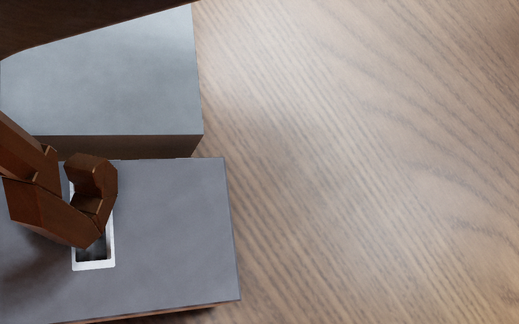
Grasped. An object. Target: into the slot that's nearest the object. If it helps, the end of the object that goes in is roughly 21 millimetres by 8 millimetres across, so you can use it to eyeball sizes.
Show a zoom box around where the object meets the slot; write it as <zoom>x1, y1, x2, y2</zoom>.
<zoom>10, 40, 290, 320</zoom>
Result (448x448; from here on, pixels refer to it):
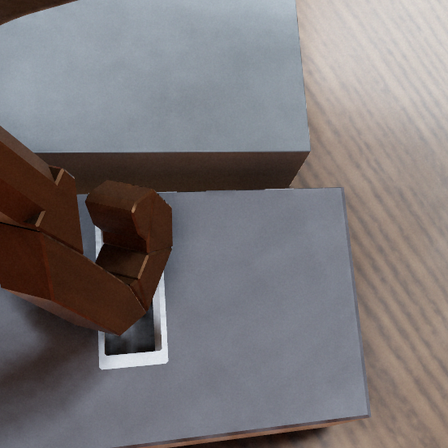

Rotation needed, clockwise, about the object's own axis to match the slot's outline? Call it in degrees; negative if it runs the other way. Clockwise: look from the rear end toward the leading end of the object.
-24

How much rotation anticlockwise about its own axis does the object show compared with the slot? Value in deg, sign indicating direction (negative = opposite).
-24

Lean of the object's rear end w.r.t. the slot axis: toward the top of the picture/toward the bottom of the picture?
Up

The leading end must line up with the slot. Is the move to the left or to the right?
Left

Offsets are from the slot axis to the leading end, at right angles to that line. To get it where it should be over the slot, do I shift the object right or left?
left

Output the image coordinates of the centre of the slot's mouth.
(131, 287)

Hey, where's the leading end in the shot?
(138, 274)

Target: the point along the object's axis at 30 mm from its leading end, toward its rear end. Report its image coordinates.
(35, 200)

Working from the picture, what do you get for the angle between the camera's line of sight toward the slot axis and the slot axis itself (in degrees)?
12°

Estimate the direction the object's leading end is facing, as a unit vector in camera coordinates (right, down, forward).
[0.13, 0.39, 0.91]

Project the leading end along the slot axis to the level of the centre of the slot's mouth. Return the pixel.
(136, 288)
